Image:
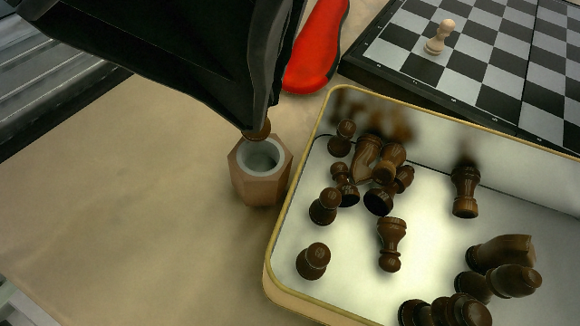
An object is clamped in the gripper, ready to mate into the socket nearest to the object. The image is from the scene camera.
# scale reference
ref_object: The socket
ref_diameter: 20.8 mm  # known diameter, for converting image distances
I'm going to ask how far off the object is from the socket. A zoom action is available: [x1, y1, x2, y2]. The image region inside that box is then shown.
[200, 70, 320, 190]
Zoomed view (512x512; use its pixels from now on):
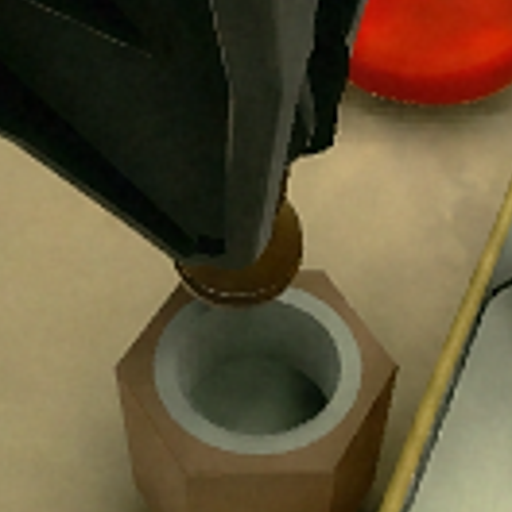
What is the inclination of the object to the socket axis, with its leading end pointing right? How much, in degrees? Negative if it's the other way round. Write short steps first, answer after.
Leading end at [237, 258]
10 mm back along its center line: [236, 220]
If it were straight, that would be at [237, 205]
The difference has a component of 0.2 px left
At about 8.49 px/mm, that's 0.2 / 8.49 = 0.0 mm
Its top leans asin(0.0 / 10) = 0° that way
Final answer: 0
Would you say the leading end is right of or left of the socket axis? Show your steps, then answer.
Leading end at [237, 258], socket at [258, 364]
Gap along the axis ≈ 6.2 mm
Pushed straight in, it lands at [237, 287]
Its miss has a component of 21.9 px left
Scale that way ≈ 7.84 px/mm
Offset = 21.9 / 7.84 = 2.8 mm
Final answer: left
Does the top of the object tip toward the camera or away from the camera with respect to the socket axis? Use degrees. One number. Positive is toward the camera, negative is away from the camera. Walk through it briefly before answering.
If it were straight, the object would be seen about 38° from end-on
It's seen about 26° from end-on
Its top leans 38 - 26 = 12° toward the camera, so its leading end points away from the camera
Final answer: +12
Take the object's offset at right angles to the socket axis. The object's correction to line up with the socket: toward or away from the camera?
Toward
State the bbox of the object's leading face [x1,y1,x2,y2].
[174, 203, 299, 314]
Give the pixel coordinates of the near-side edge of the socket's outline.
[258, 436]
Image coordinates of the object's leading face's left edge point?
[174, 256]
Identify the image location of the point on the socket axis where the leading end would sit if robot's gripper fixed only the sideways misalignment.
[259, 336]
